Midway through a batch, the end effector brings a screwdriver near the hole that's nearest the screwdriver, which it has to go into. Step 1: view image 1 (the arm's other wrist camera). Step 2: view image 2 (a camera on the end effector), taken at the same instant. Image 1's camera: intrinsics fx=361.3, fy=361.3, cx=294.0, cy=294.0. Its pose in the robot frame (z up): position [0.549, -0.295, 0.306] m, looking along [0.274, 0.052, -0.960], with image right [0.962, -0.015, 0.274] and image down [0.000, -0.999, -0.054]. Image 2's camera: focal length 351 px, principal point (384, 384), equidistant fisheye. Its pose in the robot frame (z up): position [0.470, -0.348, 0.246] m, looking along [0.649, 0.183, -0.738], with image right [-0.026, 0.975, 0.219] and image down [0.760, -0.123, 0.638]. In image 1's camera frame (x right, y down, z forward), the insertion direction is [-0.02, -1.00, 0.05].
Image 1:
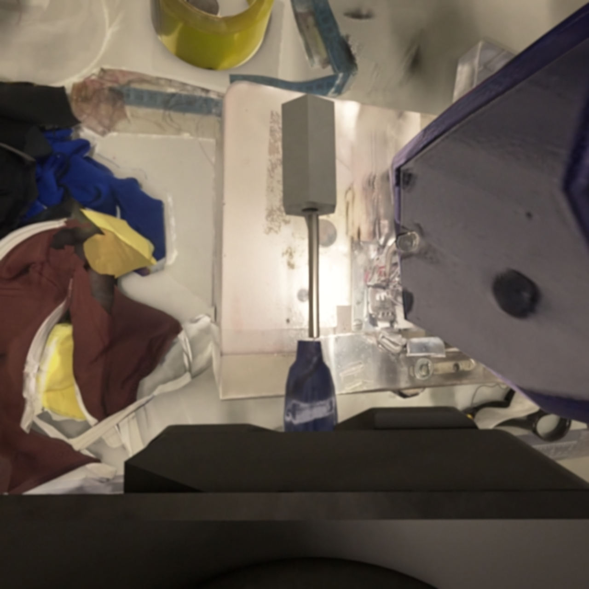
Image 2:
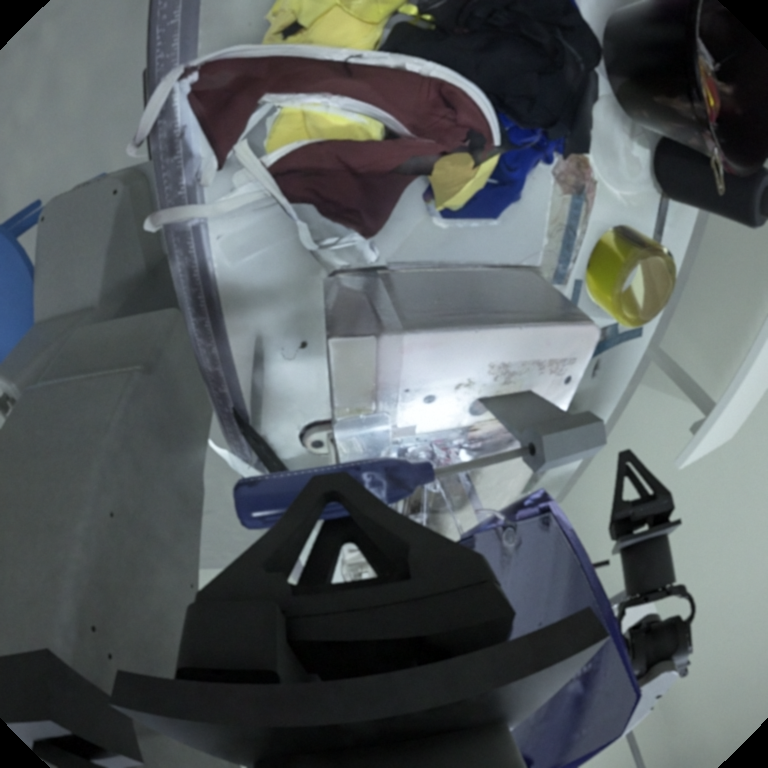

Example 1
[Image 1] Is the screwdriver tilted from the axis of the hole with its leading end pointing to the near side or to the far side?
far side

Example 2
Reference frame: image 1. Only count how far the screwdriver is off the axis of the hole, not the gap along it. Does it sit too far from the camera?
Yes.

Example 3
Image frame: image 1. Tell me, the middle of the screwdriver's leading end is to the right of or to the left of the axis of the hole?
right

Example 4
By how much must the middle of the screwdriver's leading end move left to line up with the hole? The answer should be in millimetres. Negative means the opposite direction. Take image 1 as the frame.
1.5
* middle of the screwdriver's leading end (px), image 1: (313, 214)
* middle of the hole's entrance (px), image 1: (309, 210)
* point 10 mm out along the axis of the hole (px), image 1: (310, 233)
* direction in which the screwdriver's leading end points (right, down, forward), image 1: [-0.01, -0.99, 0.10]
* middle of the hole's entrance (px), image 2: (531, 449)
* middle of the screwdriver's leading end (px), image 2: (527, 450)
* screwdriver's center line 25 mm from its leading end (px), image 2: (484, 462)
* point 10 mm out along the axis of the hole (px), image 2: (515, 453)
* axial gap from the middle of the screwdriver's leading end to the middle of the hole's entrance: 1.4 mm
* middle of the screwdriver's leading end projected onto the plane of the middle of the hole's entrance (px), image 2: (529, 449)
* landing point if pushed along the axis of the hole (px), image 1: (313, 211)
